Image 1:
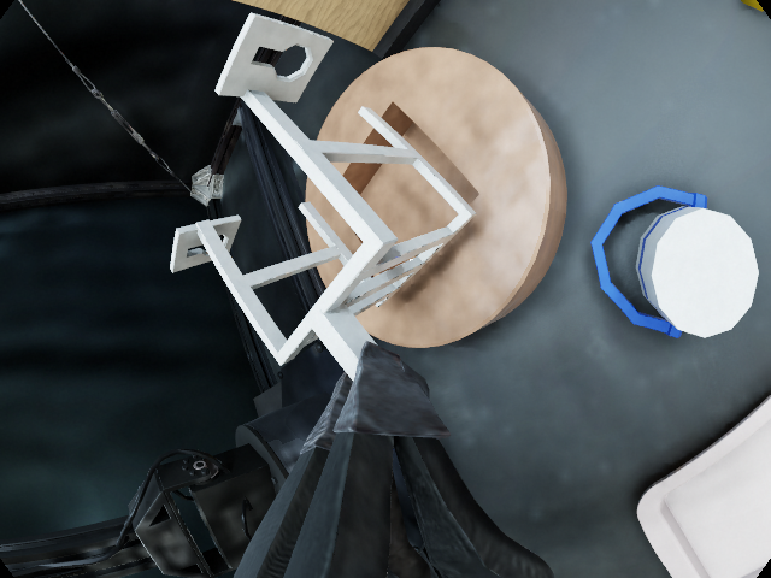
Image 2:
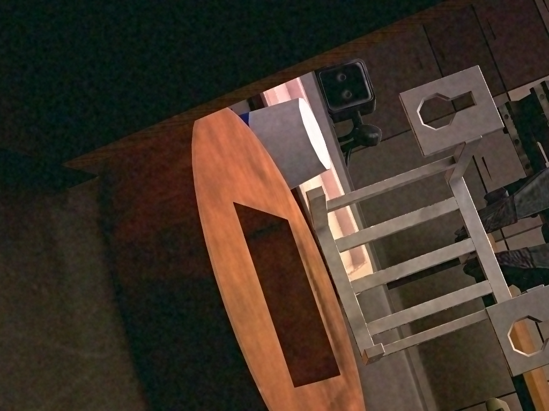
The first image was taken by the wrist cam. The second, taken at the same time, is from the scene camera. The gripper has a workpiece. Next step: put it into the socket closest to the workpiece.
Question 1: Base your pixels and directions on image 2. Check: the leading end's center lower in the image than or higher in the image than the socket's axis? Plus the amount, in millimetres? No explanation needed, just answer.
Lower, 2.6 mm
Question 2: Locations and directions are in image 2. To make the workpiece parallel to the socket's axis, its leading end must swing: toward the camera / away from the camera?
Away
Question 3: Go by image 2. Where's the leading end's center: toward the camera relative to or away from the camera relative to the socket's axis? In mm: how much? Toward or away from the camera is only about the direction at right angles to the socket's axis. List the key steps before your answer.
Image 2: leading end at [336, 284], socket at [290, 294]
Image 1: leading end at [378, 207], socket at [391, 192]
Let g be the gap along the axis, d the offset away from image 2's camera, and s the offset downward in image 2
s ≈ 2.6 mm
In image 2 it looks 19.3 mm out along the axis: 0.97 g + 0.25 d = 19.3
In image 1 it looks 5.2 mm out along the axis: 0.68 g - 0.63 d + 0.38 s = 5.2
Solving: g = 16.9 mm, d = 11.6 mm
=> Away, 11.6 mm
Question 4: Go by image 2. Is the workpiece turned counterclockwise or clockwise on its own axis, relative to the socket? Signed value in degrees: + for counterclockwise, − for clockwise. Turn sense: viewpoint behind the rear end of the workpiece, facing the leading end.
-1
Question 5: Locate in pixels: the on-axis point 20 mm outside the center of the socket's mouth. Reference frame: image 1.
[363, 188]
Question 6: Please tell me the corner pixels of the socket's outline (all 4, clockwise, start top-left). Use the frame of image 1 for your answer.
[392, 101], [480, 194], [389, 289], [330, 193]
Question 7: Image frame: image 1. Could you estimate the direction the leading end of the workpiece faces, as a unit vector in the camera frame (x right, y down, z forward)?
[0.54, -0.30, 0.79]
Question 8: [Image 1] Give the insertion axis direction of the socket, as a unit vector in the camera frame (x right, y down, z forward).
[0.68, -0.13, 0.72]
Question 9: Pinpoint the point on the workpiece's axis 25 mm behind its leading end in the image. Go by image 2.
[393, 264]
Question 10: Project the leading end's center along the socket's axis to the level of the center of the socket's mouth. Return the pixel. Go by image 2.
[299, 298]
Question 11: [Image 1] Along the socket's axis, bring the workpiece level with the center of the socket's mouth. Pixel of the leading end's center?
[400, 209]
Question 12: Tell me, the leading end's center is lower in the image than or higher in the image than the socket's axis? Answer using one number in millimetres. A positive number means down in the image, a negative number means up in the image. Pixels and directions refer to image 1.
8.6
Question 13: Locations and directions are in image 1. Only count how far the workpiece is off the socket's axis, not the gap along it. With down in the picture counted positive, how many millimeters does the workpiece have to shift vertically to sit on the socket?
-8.6 mm
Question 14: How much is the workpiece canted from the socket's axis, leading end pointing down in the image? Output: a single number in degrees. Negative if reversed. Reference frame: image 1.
-7
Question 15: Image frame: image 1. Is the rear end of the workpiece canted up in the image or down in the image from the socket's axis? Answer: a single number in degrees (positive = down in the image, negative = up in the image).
7
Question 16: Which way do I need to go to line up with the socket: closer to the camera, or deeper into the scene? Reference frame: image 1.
Deeper into the scene.
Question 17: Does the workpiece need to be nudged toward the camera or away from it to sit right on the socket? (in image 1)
Away from it
